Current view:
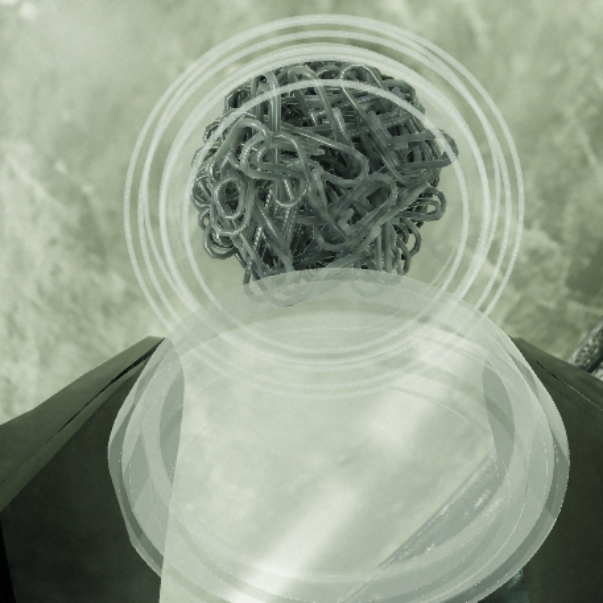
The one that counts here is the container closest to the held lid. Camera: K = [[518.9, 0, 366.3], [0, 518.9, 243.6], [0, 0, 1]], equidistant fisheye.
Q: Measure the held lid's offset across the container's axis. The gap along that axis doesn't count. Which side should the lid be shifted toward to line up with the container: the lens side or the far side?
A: the lens side

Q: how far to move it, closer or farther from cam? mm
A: closer, 29.0 mm

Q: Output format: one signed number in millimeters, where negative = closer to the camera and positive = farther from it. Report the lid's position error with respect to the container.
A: 29.0

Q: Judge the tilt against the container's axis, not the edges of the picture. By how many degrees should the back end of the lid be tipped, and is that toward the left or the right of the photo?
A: 3°, toward the right.

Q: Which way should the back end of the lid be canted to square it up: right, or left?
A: It should be canted right.

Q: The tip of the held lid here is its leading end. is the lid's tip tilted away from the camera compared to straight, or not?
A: yes
